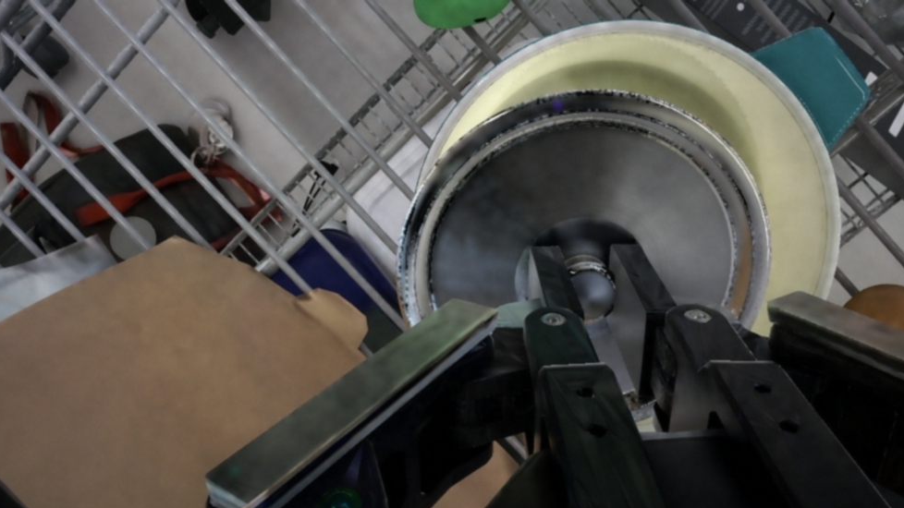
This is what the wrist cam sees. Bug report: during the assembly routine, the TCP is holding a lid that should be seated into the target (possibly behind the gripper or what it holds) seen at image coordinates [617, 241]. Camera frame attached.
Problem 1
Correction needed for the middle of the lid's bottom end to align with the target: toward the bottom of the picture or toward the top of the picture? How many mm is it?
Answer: up, 6.2 mm
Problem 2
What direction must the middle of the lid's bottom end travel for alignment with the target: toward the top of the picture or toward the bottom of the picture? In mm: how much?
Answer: up, 6.2 mm
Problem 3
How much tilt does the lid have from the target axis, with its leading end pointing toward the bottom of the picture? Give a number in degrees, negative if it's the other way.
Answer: -12
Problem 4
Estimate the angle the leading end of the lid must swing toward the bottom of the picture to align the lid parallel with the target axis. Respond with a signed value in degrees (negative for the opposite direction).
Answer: 12
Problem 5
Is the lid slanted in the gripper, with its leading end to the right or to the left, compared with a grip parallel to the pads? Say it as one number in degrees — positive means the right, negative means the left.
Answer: 1
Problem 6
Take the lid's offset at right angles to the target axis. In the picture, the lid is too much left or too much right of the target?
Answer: Too much left
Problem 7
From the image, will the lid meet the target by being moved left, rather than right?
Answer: No
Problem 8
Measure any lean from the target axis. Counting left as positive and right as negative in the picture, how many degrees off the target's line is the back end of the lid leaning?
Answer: -6°
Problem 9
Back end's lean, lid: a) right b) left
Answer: a
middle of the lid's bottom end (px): (579, 274)
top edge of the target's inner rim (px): (626, 28)
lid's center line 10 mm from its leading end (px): (584, 289)
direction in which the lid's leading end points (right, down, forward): [0.02, -0.39, 0.92]
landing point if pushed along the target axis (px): (575, 261)
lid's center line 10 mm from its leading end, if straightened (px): (581, 281)
